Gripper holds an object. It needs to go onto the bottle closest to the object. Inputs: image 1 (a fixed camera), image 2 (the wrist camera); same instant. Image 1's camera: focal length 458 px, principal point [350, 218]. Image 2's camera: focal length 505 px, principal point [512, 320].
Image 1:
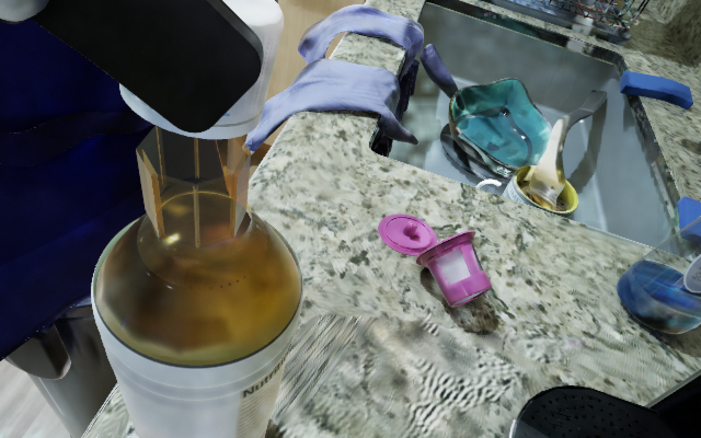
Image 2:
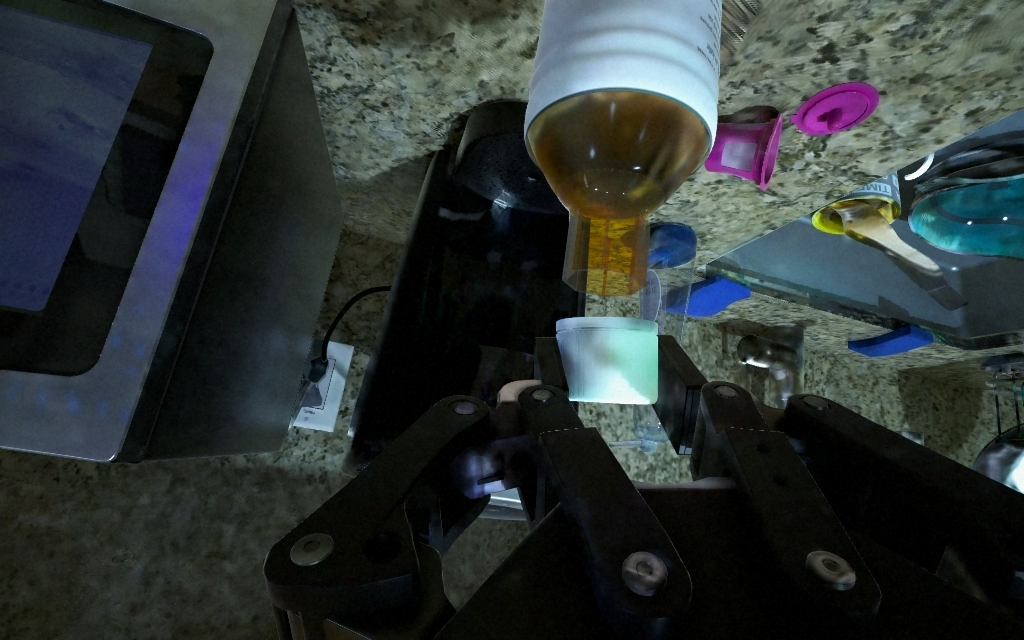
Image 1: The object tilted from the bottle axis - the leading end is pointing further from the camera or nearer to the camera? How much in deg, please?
nearer, 4 degrees

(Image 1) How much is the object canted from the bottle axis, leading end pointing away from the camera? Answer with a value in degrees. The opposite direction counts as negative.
-4

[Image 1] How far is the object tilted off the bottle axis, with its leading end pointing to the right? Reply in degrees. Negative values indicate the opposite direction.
-9

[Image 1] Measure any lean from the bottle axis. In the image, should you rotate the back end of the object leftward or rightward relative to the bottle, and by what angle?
Leftward, 9°

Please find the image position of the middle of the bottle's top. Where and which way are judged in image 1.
[195, 150]

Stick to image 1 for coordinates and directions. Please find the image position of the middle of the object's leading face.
[194, 98]

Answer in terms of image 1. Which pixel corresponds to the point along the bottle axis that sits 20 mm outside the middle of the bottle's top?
[192, 78]

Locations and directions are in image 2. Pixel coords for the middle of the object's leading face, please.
[606, 323]

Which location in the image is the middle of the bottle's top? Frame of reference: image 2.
[602, 283]

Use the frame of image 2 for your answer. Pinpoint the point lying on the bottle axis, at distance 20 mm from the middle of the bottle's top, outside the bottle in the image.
[596, 342]

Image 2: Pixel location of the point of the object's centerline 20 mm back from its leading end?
[604, 386]

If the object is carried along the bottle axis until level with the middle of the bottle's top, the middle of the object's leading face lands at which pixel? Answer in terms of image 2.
[610, 283]

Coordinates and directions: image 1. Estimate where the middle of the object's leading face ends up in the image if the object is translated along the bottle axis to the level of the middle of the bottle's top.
[195, 144]

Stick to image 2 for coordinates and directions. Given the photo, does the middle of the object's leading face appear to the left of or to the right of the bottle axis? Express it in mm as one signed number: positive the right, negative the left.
+2.3

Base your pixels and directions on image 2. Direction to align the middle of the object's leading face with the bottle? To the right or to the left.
left

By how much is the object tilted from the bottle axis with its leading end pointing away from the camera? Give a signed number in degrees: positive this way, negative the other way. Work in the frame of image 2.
-8

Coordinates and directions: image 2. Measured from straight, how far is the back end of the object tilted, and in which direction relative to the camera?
8°, away from the camera
